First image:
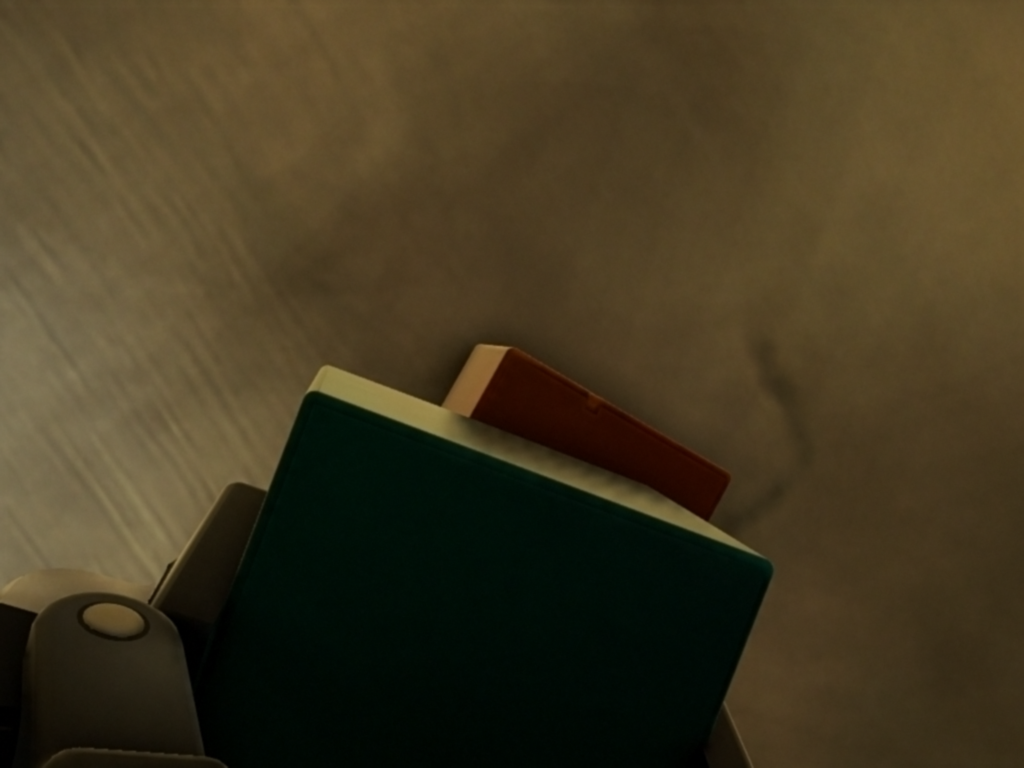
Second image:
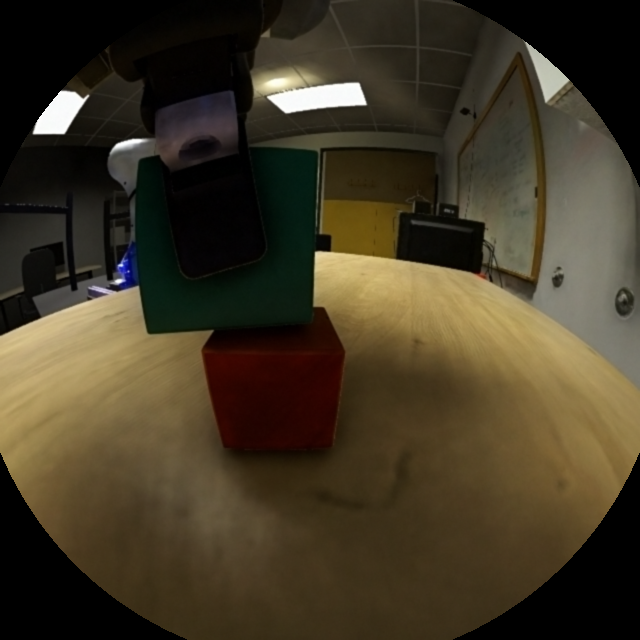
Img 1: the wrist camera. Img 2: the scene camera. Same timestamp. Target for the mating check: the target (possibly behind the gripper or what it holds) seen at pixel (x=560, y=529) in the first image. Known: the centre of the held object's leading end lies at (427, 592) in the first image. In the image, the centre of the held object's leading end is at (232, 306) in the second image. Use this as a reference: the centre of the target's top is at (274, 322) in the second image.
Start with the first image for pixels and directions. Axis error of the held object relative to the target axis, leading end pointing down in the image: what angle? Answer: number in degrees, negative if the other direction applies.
-1
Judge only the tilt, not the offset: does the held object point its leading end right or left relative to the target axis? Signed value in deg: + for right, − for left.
1
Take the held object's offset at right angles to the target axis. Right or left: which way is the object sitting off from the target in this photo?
left
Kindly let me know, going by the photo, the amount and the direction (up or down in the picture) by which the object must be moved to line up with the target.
Up, 8.2 mm
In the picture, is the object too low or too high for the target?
It's too low in the picture.
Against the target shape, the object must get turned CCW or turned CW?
CW
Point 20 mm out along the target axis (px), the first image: (591, 557)
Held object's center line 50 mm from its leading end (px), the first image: (455, 720)
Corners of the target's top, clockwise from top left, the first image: (511, 343), (739, 476), (608, 708), (374, 584)
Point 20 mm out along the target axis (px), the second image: (275, 260)
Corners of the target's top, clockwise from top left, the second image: (230, 304), (325, 305), (347, 349), (197, 349)
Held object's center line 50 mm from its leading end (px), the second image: (231, 171)
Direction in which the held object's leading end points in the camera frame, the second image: [-0.03, 0.94, 0.33]
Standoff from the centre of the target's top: 1.6 mm
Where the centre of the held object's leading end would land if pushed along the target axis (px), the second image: (232, 310)
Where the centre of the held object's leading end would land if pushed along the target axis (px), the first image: (426, 590)
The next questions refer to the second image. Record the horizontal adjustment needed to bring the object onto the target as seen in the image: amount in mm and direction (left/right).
14.7 mm right
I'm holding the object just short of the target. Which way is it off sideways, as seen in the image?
Left.
